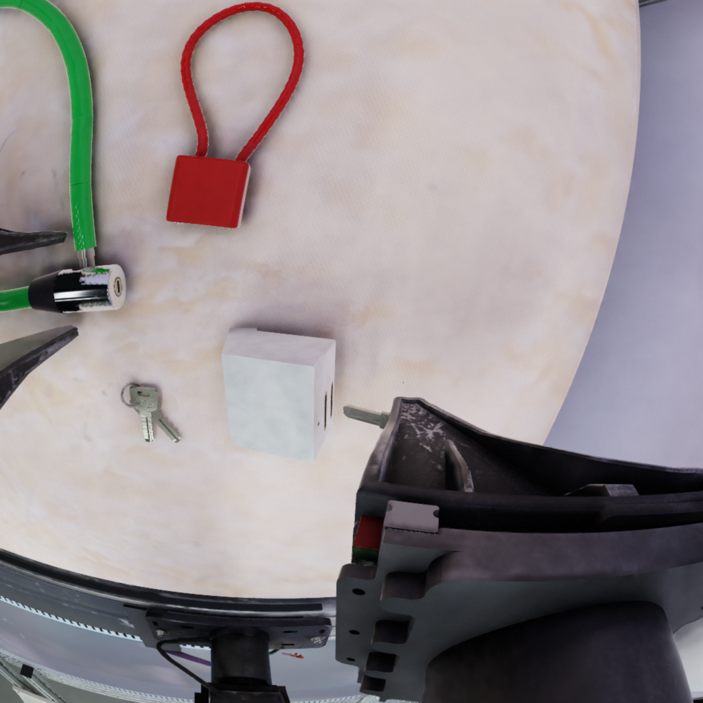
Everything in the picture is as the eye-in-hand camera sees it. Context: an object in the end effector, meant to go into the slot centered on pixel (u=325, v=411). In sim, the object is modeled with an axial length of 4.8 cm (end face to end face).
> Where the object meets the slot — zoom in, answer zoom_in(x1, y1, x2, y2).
zoom_in(280, 330, 390, 440)
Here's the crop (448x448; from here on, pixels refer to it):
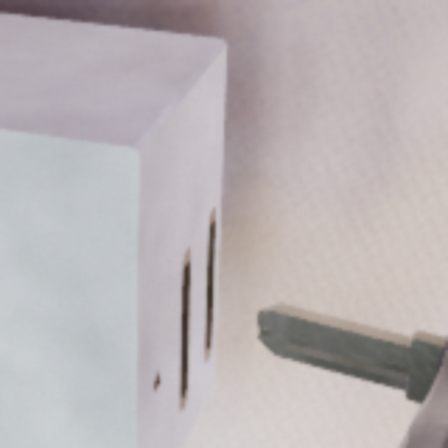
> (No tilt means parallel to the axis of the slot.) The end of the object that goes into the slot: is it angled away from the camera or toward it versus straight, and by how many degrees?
Away from the camera, 12°
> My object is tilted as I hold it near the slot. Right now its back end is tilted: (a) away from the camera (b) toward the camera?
b
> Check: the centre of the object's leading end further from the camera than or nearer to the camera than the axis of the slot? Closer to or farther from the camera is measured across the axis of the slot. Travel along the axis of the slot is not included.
Nearer
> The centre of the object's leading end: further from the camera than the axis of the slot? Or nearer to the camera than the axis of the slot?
Nearer
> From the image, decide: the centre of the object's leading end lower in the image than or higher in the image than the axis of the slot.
Higher
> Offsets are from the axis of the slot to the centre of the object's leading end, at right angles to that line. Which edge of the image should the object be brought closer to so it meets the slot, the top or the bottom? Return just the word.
bottom
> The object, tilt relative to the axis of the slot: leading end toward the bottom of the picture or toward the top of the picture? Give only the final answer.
Up
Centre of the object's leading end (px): x=259, y=324
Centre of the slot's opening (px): x=185, y=331
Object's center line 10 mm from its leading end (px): x=341, y=346
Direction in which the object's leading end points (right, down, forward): [-0.90, -0.18, 0.39]
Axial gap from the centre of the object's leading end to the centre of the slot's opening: 1.0 cm
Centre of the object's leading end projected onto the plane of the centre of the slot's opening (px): x=172, y=310
